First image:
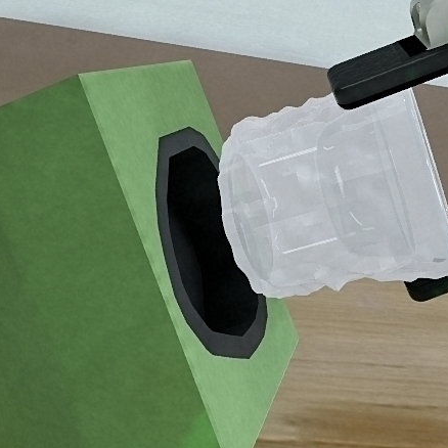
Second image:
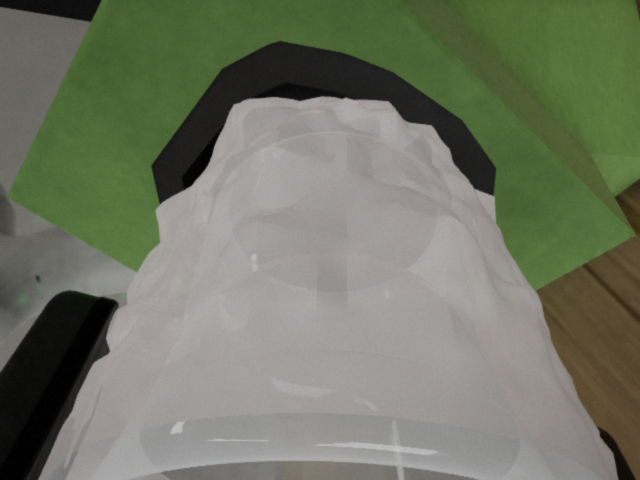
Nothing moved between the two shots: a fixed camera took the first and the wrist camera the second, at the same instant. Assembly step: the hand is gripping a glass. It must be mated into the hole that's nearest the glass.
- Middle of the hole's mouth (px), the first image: [213, 240]
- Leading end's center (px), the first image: [246, 211]
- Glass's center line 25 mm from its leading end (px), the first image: [327, 189]
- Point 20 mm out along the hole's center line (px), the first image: [277, 217]
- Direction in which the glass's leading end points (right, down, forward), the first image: [-0.95, 0.29, 0.16]
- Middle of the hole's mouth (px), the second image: [310, 225]
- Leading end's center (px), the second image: [318, 222]
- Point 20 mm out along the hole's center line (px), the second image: [296, 294]
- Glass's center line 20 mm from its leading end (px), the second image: [313, 306]
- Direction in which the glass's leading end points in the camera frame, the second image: [0.03, -0.68, 0.73]
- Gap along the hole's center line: 9.6 mm
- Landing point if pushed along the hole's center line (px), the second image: [324, 193]
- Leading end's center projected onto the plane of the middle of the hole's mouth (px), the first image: [217, 222]
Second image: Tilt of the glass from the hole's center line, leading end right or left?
Left
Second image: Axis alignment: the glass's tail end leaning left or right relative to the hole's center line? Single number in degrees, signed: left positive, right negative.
-5
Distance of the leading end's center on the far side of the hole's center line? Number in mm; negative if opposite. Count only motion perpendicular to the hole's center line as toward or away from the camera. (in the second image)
-8.9
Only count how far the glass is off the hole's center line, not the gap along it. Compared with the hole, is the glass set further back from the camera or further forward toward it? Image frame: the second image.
Further forward
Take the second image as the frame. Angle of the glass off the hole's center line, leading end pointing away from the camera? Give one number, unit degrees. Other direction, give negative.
-1
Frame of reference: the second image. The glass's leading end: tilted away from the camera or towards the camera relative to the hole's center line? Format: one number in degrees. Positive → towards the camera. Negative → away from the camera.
+1
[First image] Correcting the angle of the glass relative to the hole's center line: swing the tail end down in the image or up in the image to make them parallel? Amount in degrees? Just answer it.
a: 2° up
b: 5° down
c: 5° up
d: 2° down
c
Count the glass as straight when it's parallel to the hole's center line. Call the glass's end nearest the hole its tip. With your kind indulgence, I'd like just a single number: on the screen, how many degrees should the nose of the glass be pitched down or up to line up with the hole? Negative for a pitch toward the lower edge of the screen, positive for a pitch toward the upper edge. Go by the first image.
-5°
